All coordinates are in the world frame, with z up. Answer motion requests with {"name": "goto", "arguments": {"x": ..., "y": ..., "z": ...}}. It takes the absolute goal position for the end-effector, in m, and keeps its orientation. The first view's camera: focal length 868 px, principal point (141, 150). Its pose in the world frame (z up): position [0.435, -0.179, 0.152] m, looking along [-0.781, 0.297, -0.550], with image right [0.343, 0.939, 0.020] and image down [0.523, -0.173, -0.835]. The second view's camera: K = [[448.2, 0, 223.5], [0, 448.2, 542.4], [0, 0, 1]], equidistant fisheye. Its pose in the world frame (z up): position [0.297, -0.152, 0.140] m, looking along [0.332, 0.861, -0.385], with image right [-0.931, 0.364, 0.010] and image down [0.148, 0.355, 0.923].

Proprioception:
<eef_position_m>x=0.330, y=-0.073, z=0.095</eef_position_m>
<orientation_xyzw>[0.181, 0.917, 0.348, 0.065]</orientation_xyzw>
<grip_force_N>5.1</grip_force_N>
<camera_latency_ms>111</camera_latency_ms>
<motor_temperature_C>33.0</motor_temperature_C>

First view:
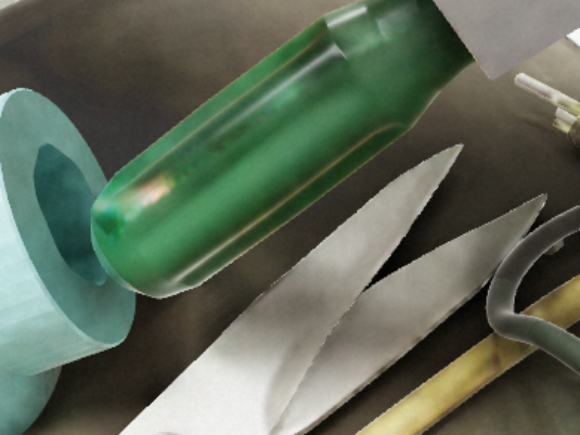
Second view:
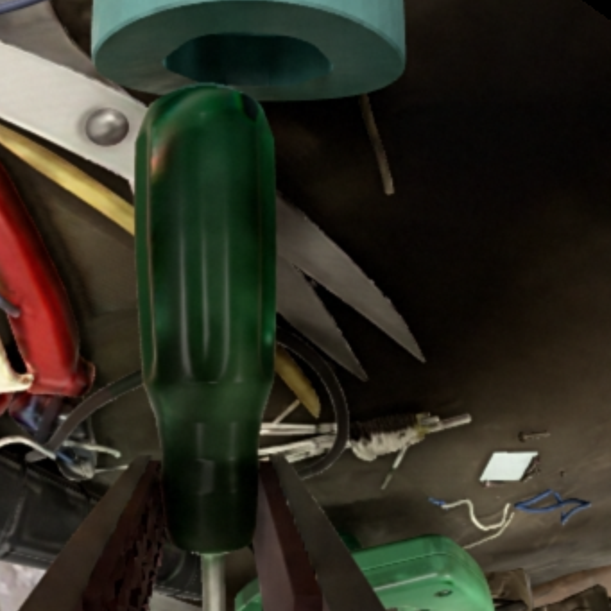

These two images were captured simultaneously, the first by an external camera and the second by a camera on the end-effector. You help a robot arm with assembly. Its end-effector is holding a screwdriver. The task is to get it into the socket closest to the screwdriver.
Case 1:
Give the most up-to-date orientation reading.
[0.181, 0.917, 0.348, 0.065]

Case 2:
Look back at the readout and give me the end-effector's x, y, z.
x=0.330, y=-0.073, z=0.095
